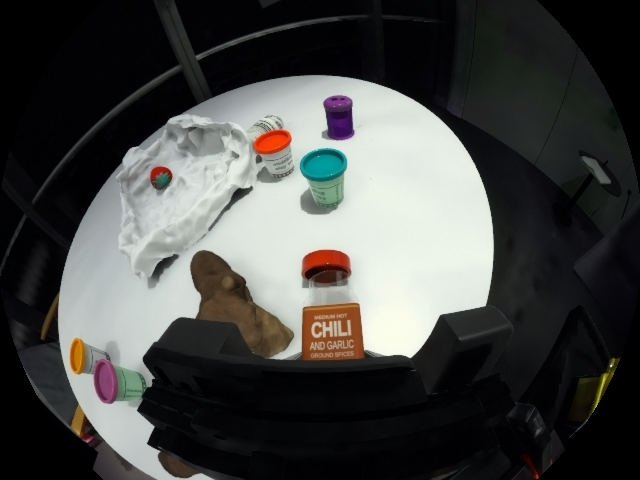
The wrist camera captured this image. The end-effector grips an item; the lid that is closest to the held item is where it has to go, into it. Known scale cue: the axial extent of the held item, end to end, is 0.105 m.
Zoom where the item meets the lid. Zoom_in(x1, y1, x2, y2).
zoom_in(260, 230, 410, 380)
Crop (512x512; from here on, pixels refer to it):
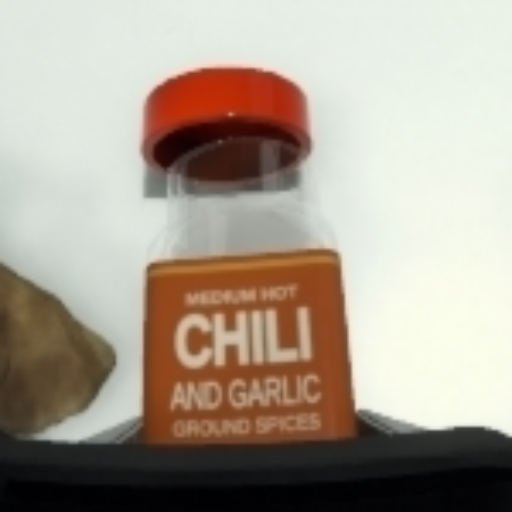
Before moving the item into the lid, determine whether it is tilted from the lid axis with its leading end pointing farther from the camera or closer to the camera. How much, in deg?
9° farther
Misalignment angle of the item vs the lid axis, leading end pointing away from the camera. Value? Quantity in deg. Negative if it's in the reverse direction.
9
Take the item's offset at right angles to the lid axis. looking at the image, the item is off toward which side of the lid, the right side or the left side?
the right side
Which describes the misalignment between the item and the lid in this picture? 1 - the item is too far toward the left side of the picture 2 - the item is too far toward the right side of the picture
2
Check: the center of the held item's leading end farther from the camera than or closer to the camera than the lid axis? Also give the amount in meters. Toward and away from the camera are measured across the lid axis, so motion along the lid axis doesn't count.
Hard to tell from this view: somewhere between 0.007 m closer and 0.003 m farther. I'd look again from closer, or from another side.
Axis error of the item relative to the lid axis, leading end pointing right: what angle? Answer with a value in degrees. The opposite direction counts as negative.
-1
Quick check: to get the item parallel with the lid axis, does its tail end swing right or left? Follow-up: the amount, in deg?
1° left
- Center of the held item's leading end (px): [242, 177]
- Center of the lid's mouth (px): [226, 152]
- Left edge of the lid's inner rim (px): [151, 154]
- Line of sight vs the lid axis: 67°
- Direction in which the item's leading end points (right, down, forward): [-0.01, -0.76, 0.65]
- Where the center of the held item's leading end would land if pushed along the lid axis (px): [242, 152]
